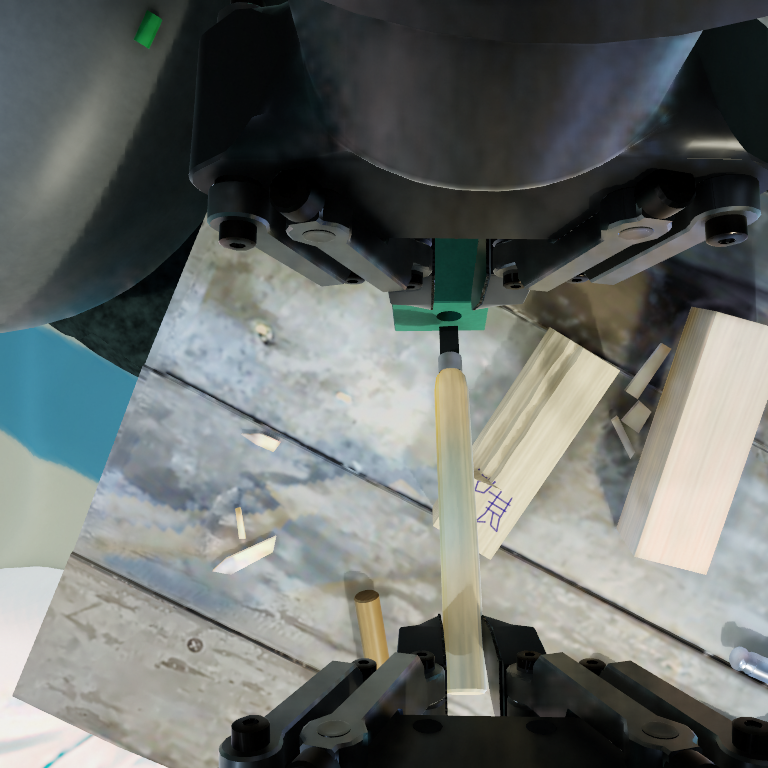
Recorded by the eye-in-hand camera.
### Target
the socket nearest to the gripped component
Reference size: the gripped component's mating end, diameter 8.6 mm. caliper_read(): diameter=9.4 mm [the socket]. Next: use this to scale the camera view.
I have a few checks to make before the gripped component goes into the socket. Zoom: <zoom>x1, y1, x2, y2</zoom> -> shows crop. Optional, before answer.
<zoom>400, 290, 500, 390</zoom>
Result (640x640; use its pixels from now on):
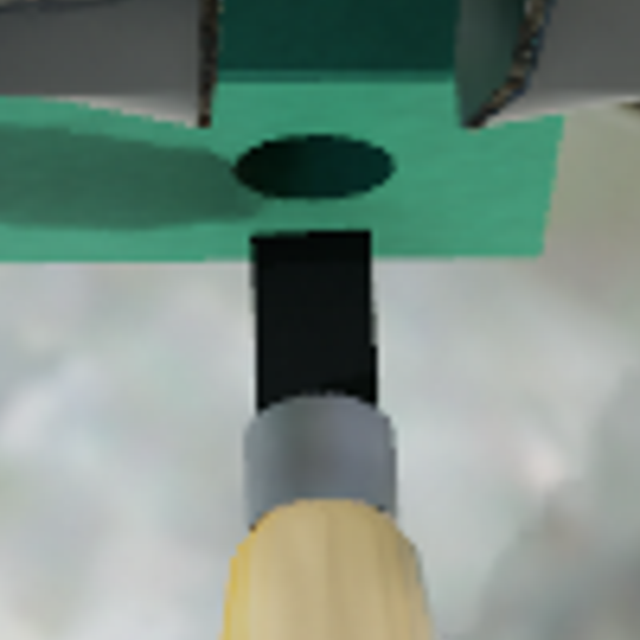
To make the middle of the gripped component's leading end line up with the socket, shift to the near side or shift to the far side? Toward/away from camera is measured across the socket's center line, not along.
Near side
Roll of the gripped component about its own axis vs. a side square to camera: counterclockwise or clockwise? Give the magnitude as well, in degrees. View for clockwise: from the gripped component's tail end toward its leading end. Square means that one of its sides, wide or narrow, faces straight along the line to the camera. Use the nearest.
1° clockwise
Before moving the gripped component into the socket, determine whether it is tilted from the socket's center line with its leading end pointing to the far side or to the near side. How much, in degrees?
9° to the far side
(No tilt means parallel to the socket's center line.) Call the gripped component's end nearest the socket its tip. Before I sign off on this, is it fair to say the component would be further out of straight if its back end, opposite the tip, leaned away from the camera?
No
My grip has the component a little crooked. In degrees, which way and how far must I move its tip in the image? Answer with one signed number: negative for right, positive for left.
-2°
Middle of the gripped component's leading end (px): [310, 228]
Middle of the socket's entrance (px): [313, 168]
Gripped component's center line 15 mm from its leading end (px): [320, 451]
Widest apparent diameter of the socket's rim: 164 px
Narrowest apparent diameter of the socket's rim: 67 px
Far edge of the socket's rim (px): [314, 201]
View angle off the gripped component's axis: 58°
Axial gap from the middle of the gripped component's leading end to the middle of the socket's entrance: 2 mm
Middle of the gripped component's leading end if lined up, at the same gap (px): [313, 195]
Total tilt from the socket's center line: 9°
